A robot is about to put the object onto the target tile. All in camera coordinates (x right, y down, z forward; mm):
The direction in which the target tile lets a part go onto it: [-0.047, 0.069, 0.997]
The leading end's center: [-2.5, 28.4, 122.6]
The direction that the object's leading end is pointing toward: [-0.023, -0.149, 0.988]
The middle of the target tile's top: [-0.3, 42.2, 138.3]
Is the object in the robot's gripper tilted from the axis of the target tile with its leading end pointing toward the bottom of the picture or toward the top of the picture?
up
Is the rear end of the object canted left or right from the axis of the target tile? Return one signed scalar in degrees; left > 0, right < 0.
1
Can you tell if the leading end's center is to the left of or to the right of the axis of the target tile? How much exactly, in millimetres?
left, 3 mm
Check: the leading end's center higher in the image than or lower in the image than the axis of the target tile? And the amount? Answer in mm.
higher, 13 mm
